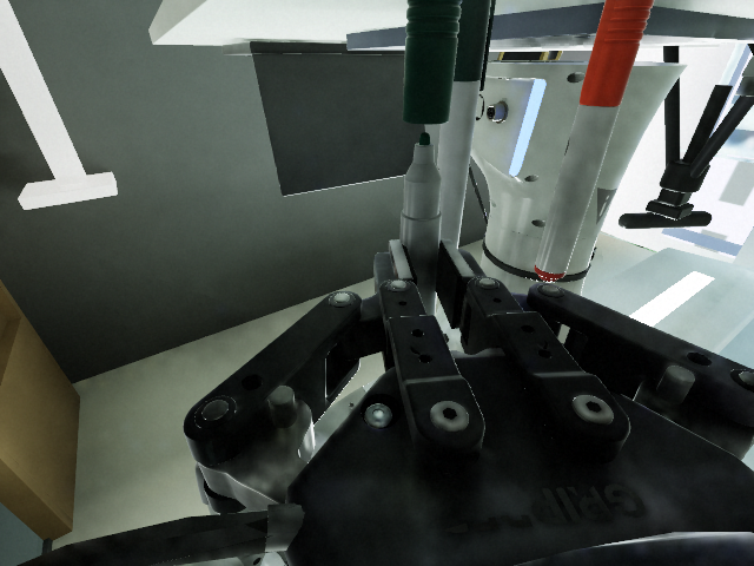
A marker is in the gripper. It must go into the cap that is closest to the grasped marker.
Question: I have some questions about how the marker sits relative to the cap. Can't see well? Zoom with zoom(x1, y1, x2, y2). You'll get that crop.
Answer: zoom(360, 90, 480, 210)
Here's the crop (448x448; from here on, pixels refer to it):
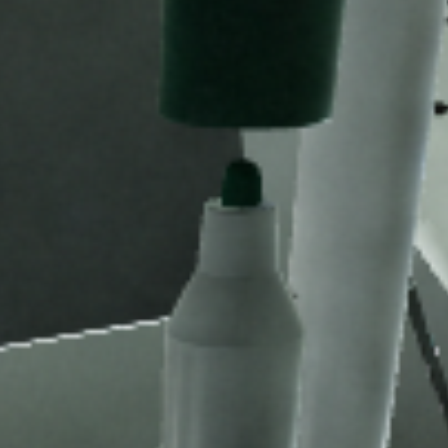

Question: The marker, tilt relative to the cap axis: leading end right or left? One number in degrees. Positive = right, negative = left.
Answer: -1

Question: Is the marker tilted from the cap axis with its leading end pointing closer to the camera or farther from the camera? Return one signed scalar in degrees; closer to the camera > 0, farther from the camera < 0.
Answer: 0

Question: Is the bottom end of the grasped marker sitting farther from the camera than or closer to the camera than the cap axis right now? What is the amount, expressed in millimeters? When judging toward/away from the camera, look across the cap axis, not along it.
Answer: Hard to tell from this view: probably between 5.0 mm closer and 6.0 mm farther. A closer look or another angle would help.
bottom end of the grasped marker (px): x=243, y=159
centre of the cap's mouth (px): x=244, y=115
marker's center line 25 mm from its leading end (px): x=231, y=412
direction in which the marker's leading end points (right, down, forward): [-0.02, -0.84, -0.53]
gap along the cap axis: 4.2 mm
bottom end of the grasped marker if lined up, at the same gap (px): x=242, y=164
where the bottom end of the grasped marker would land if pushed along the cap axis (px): x=245, y=111
